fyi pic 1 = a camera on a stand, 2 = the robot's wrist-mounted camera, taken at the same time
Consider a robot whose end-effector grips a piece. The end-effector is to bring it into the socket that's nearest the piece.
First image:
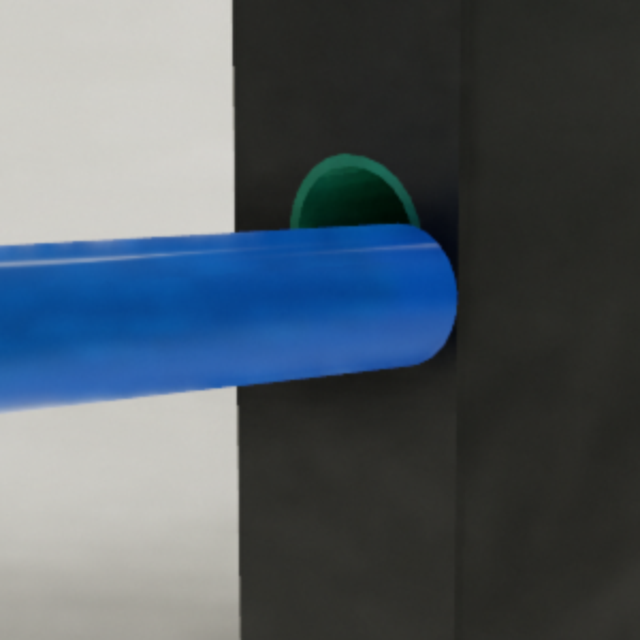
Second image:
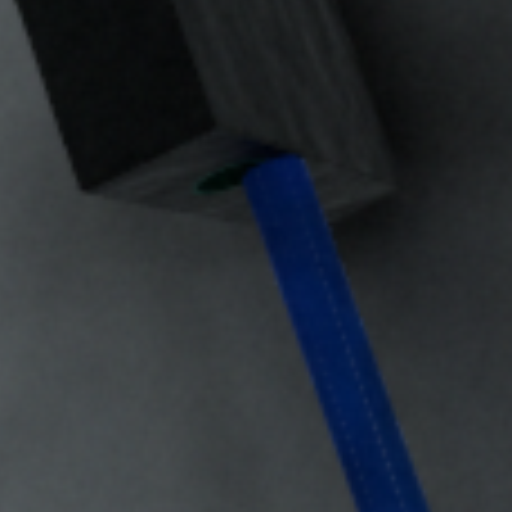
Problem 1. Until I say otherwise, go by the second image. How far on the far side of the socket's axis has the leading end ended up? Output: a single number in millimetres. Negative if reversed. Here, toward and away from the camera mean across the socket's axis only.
1
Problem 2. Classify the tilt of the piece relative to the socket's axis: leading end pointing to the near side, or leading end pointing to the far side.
Far side
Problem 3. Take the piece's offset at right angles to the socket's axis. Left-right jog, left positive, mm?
5 mm
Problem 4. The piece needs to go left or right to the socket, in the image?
Left
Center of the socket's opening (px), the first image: [355, 243]
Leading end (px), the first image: [401, 295]
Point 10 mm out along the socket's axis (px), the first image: [229, 263]
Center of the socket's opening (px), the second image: [232, 177]
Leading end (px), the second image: [273, 171]
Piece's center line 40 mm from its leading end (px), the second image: [385, 478]
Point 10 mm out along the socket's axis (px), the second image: [259, 253]
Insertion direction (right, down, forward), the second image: [-0.34, -0.93, 0.11]
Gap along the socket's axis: 1 mm
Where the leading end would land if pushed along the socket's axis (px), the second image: [271, 165]
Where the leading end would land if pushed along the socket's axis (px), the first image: [411, 293]
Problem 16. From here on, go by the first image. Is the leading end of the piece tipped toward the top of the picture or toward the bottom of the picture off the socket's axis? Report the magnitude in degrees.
Down, 4 degrees
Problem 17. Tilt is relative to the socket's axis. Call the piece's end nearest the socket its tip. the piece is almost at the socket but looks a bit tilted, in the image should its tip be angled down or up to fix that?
its tip should be angled up.
